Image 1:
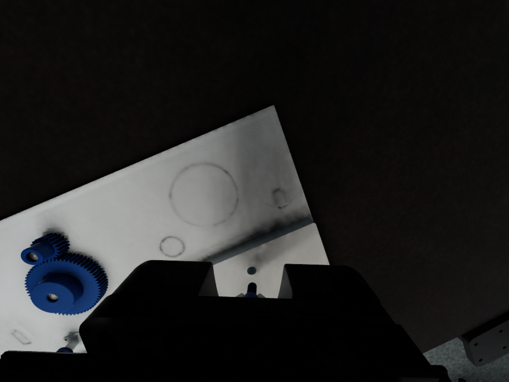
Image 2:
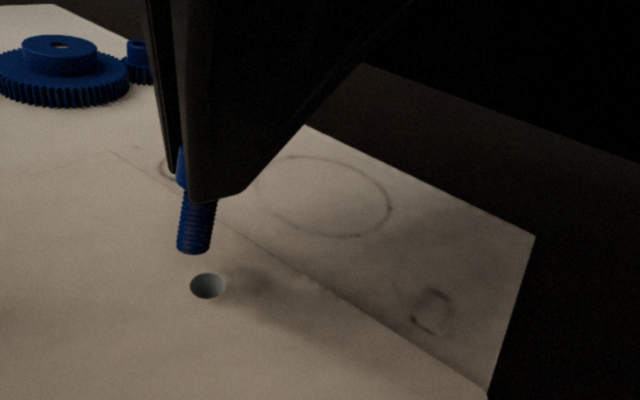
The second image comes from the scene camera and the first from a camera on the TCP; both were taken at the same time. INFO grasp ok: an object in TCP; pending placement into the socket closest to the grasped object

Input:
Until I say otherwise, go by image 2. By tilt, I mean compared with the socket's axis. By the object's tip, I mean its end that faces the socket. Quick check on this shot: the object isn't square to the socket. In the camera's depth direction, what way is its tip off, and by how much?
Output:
Toward the camera, 12°

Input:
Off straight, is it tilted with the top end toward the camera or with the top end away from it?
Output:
Top away

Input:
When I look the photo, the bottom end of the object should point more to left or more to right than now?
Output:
right

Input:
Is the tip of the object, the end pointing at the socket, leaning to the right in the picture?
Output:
No

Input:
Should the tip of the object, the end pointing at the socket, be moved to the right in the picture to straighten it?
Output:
Yes

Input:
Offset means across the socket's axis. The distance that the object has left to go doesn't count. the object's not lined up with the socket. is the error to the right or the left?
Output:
to the left

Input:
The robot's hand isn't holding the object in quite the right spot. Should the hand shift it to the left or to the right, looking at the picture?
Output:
It should shift it to the right.

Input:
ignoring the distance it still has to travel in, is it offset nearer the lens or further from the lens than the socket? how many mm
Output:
nearer the lens, 1.0 mm

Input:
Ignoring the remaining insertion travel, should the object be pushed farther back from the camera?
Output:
Yes.

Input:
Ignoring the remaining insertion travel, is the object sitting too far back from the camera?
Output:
No.
